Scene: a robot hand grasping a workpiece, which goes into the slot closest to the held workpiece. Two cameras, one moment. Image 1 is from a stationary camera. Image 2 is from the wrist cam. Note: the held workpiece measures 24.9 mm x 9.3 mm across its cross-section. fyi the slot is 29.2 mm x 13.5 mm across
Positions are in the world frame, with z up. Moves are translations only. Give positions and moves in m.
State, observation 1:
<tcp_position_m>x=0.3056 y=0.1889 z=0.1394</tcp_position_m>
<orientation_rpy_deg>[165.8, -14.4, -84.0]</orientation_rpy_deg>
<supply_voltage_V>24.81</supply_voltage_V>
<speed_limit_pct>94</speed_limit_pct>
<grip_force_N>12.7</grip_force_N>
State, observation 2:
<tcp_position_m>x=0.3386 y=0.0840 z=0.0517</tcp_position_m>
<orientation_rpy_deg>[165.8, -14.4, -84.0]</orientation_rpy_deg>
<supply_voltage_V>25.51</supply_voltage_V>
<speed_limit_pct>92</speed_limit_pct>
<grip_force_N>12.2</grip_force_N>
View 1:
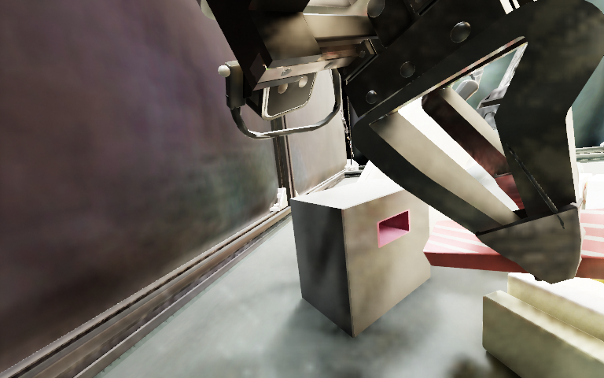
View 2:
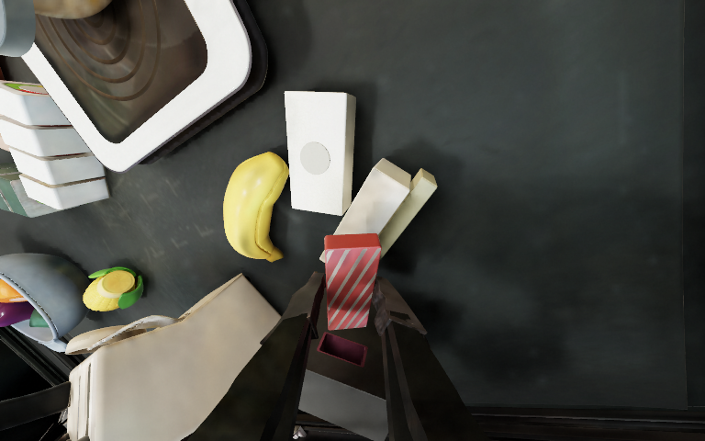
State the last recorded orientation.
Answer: [165.8, -14.4, -84.0]

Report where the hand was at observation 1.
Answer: x=0.3056 y=0.1889 z=0.1394

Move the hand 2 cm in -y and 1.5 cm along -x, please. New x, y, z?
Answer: x=0.3236 y=0.0640 z=0.0517
